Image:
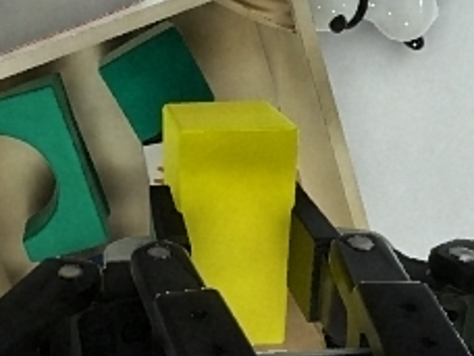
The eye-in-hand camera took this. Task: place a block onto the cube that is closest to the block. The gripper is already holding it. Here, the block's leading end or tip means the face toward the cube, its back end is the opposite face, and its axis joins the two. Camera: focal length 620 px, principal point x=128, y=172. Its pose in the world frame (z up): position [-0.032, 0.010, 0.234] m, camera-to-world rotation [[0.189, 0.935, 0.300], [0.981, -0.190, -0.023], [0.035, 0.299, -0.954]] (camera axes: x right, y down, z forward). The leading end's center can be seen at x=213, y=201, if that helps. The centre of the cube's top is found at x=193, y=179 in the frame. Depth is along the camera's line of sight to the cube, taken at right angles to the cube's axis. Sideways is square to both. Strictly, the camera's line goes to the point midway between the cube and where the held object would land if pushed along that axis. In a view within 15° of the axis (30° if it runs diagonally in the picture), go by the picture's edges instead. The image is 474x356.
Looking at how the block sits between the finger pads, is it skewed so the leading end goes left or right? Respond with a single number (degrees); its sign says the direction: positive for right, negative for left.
0

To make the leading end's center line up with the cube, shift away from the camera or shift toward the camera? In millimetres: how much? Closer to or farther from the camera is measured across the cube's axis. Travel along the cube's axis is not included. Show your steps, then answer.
Leading end at x=213, y=201, cube at x=193, y=179
Gap along the axis ≈ 32.0 mm
Pushed straight on, it lands at x=197, y=169
Its miss has a component of 7.1 px toward the camera
Scale that way ≈ 2.76 px/mm
Offset = 7.1 / 2.76 = 2.6 mm
Answer: Away, 2.6 mm

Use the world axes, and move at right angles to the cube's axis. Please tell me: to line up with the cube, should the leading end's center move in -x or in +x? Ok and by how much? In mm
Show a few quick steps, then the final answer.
Move right ≈ -2.6 mm, along [-0.25, 0.97, 0.00]
Move away from the camera ≈ 2.6 mm, along [0.97, 0.25, 0.00]
x: -2.6 × -0.25 + 2.6 × 0.97 = 3.2 mm
Answer: +x, 3.2 mm

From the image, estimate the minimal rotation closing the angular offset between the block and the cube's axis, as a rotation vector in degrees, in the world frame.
[-1, -2, 0]

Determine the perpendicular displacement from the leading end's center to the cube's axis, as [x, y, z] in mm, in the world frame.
[3.2, -1.9, 0.0]

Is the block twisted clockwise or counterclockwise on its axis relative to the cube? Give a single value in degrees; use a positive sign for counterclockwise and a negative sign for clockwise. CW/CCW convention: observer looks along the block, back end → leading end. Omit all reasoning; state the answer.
-9

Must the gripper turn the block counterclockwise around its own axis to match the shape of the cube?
Yes

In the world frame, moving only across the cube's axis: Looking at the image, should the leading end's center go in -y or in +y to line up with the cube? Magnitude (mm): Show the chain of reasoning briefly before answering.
Move right ≈ -2.6 mm, along [-0.25, 0.97, 0.00]
Move away from the camera ≈ 2.6 mm, along [0.97, 0.25, 0.00]
y: -2.6 × 0.97 + 2.6 × 0.25 = -1.9 mm
Answer: -y, 1.9 mm

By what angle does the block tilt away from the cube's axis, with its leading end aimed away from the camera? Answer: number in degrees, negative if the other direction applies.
-2

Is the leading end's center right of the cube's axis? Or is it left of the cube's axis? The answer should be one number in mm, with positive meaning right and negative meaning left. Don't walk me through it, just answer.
2.6

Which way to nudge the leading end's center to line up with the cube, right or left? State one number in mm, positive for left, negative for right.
2.6
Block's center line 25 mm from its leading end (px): x=228, y=238
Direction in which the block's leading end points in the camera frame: [-0.03, -0.33, 0.94]
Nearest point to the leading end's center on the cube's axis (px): x=208, y=212
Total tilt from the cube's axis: 2°
